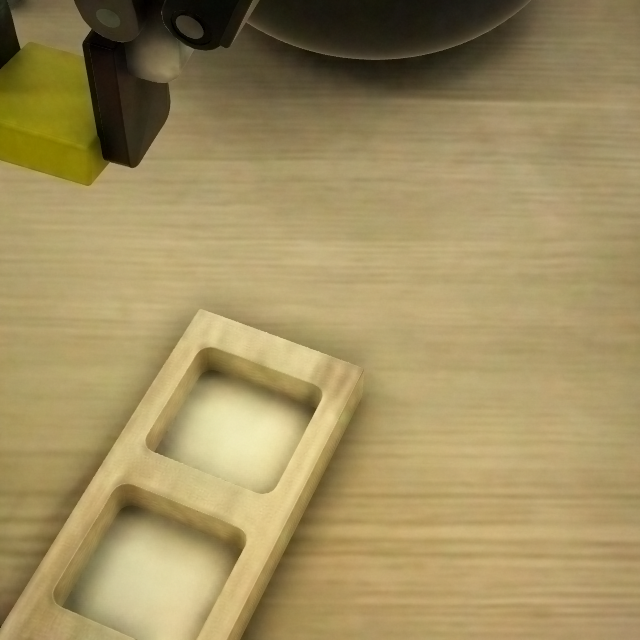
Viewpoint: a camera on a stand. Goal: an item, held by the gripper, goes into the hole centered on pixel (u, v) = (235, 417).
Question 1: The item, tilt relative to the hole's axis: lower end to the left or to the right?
Left
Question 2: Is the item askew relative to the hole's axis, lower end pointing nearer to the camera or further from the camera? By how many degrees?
Nearer, 8.6°
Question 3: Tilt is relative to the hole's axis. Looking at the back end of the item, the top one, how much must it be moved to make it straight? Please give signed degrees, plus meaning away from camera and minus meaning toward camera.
-8.6°
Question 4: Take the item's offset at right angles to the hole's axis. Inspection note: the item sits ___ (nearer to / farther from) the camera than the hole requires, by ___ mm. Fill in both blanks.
Farther from, 16.6 mm
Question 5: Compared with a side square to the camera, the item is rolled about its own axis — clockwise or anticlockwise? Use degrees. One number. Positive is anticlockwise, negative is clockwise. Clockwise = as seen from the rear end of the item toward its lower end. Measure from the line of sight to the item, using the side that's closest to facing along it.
-29.8
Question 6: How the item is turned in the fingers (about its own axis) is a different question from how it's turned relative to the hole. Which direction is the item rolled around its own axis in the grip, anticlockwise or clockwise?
Anticlockwise
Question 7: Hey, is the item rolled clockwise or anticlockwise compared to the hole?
Anticlockwise
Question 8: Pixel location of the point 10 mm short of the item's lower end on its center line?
(57, 94)
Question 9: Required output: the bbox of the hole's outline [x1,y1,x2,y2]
[139, 343, 327, 498]
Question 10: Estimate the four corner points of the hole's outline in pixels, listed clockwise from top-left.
(203, 343), (327, 389), (269, 498), (139, 446)
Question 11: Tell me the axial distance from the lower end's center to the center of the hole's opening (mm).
101.0 mm
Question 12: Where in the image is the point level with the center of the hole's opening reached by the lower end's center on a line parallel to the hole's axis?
(107, 385)
